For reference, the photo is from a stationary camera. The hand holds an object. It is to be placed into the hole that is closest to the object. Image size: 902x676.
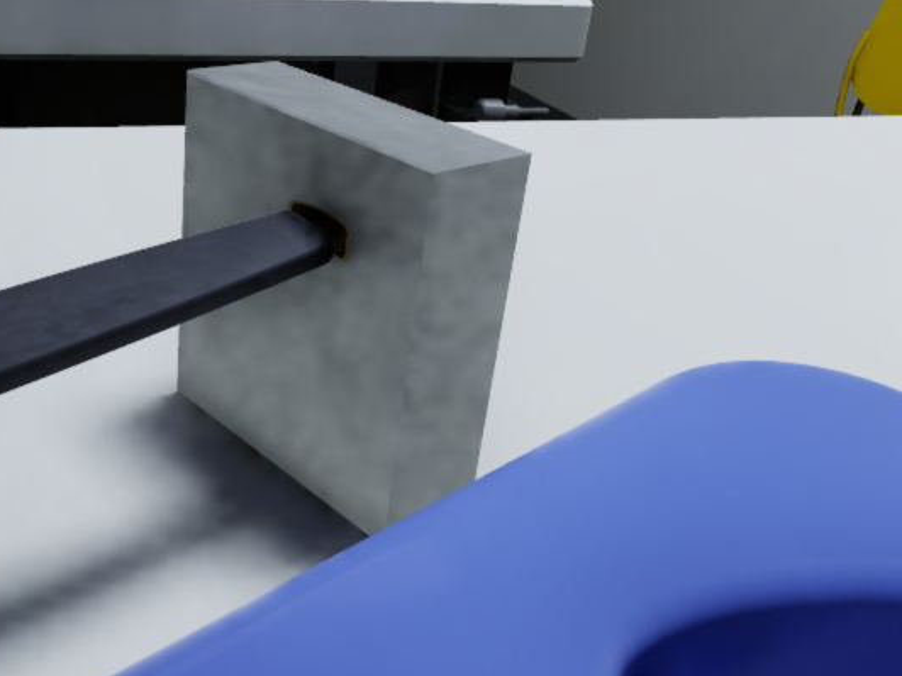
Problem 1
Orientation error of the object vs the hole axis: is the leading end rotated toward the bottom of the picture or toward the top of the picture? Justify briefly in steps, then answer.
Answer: Leading end at (314, 232)
30 mm back along its center line: (127, 294)
If it were straight, that would be at (120, 277)
The difference has a component of 18.3 px toward the bottom of the picture
At about 8.52 px/mm, that's 18.3 / 8.52 = 2.1 mm
Its rear end leans asin(2.1 / 30) = 4° that way, so its leading end points toward the top of the picture
Answer: up
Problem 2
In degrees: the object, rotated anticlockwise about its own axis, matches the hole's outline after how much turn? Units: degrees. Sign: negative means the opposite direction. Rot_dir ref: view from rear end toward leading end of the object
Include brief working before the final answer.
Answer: Across its leading end, its midline runs from (312, 244) to (317, 221)
Matched to the hole, that would run from (314, 245) to (315, 220)
So it's rolled about 13° clockwise
Answer: +13
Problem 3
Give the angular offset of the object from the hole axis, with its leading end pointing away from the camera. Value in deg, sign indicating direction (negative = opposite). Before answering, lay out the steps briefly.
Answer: Leading end at (314, 232)
30 mm back along its center line: (127, 294)
If it were straight, that would be at (120, 277)
The difference has a component of 2.9 px nearer to the camera
At about 4.08 px/mm, that's 2.9 / 4.08 = 0.7 mm
Its rear end leans asin(0.7 / 30) = 1° that way, so its leading end points further from the camera
Answer: +1
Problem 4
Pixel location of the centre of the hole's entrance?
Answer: (317, 228)
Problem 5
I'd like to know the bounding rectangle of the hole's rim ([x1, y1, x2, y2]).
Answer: [290, 202, 347, 257]
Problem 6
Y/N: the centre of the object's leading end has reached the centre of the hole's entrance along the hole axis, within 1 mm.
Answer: yes
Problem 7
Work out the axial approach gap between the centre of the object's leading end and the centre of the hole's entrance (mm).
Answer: 0.9 mm
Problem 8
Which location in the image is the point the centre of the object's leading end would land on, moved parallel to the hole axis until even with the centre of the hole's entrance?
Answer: (319, 231)
